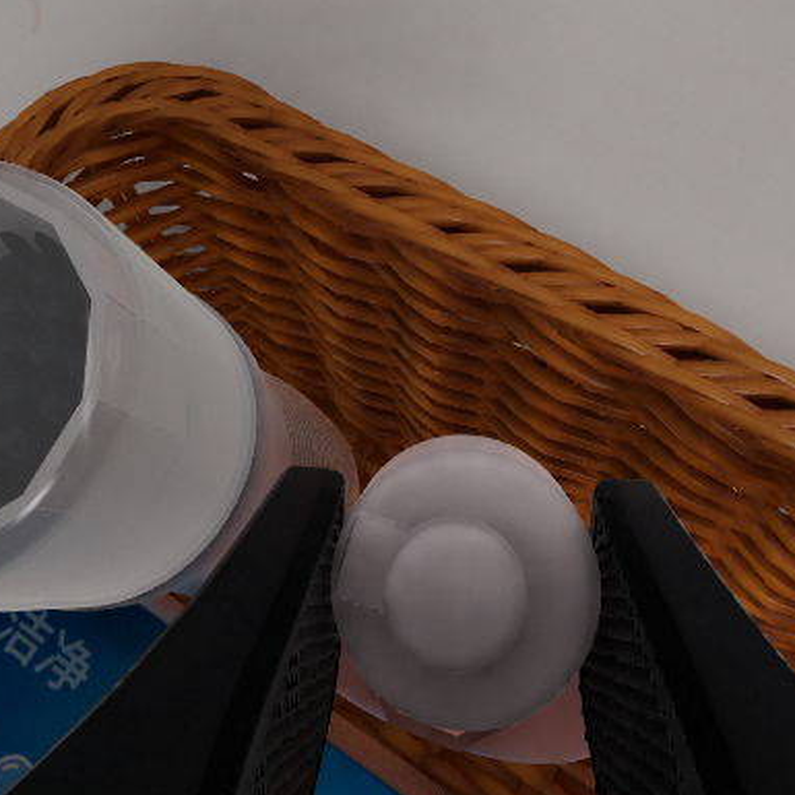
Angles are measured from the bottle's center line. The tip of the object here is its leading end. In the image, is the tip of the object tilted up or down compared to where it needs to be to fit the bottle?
up

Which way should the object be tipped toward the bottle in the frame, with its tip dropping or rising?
dropping

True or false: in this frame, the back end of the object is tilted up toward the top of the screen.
False

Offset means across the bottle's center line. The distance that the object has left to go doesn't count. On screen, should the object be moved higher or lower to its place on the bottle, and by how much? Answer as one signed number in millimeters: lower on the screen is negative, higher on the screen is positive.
-9.7 mm

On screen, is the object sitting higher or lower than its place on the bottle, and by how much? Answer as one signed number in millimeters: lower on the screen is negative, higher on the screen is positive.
+9.7 mm

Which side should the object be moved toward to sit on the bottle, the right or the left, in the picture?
left
